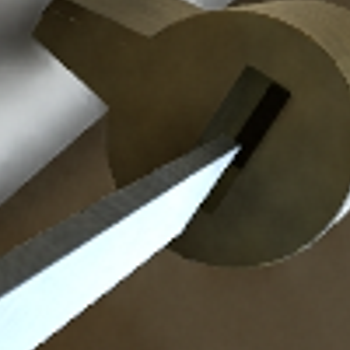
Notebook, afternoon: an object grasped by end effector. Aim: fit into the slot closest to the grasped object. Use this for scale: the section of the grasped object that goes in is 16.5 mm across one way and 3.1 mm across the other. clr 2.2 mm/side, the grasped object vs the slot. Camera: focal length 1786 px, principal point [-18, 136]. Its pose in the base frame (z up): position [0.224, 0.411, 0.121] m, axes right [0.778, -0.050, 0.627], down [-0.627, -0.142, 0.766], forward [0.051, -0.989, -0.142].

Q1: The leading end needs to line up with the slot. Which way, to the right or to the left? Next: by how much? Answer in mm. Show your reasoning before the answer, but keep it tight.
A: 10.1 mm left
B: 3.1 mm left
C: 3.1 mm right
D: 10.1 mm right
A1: Leading end at [201, 184], slot at [229, 140]
Gap along the axis ≈ 3.1 mm
Pushed straight in, it lands at [206, 181]
Its miss has a component of 22.0 px to the left
Scale that way ≈ 7.09 px/mm
Offset = 22.0 / 7.09 = 3.1 mm
=> C
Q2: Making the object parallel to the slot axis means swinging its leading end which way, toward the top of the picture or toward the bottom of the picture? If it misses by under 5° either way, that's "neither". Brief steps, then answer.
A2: Leading end at [201, 184]
50 mm back along its center line: [107, 247]
If it were straight, that would be at [104, 239]
The difference has a component of 8.1 px toward the bottom of the picture
At about 8.84 px/mm, that's 8.1 / 8.84 = 0.9 mm
Its back end leans asin(0.9 / 50) = 1° that way, so its leading end points toward the top of the picture
=> neither
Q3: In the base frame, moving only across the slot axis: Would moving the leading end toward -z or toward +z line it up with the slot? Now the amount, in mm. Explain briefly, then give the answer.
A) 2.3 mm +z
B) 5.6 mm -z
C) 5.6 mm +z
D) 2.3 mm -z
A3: Move to the right ≈ 3.1 mm, along [0.69, 0.28, 0.66]
Move toward the bottom of the picture ≈ -5.8 mm, along [-0.62, -0.25, 0.75]
z: 3.1 × 0.66 + -5.8 × 0.75 = -2.3 mm
=> D
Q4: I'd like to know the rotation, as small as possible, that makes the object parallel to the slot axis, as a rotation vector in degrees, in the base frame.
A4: [-1, 0, 0]
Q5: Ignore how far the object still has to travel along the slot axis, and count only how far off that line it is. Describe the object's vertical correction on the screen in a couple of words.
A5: Move it up
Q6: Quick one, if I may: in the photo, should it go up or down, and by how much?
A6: Up, 5.8 mm
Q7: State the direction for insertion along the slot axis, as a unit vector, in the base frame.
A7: [0.37, -0.93, 0.00]
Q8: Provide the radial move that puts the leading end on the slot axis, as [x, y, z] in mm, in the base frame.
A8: [5.7, 2.3, -2.3]
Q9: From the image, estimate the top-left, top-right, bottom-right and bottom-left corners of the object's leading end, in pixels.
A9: [224, 133], [241, 145], [179, 234], [162, 222]
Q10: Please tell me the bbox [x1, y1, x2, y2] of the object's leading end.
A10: [162, 133, 241, 234]
